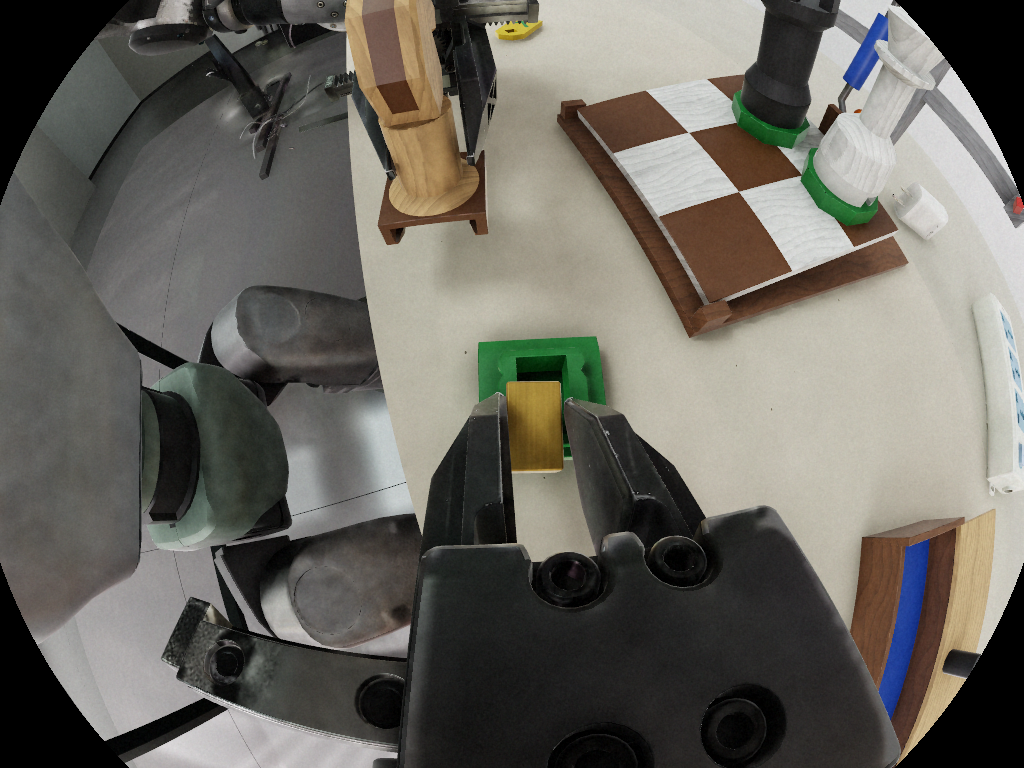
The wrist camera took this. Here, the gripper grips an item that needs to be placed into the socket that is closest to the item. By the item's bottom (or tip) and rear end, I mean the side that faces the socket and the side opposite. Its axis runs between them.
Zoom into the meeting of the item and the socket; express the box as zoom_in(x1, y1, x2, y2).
zoom_in(390, 330, 640, 580)
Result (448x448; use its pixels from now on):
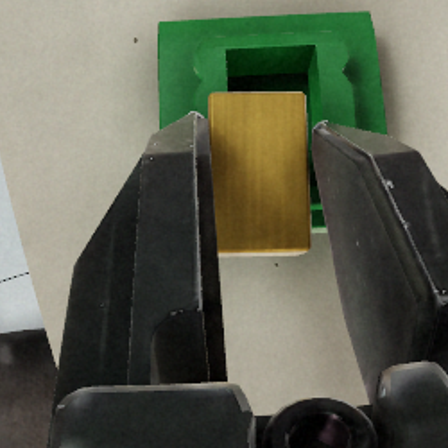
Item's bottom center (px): (254, 183)
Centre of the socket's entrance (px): (276, 116)
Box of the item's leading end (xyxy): [208, 112, 301, 257]
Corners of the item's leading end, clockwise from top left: (208, 113), (296, 112), (301, 255), (210, 257)
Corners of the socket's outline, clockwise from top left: (224, 48), (316, 43), (329, 186), (232, 192)
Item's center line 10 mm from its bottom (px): (257, 174)
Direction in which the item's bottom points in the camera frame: [0.00, 0.27, 0.96]
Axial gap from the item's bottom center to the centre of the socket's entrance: 1.9 mm
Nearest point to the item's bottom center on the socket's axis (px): (276, 113)
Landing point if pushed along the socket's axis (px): (254, 185)

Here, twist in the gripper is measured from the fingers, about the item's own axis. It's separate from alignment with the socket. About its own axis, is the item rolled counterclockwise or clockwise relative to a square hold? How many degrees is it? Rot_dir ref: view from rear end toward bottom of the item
Clockwise, 2.6°

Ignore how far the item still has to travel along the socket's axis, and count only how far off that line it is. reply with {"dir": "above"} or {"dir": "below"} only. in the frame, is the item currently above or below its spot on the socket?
{"dir": "below"}

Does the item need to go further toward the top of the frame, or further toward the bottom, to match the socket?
Further toward the top

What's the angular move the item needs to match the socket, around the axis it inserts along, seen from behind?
2.0 degrees counterclockwise

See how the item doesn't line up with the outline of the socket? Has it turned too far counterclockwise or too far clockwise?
clockwise

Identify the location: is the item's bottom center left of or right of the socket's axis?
Left

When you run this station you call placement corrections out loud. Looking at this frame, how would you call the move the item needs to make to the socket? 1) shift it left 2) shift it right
2
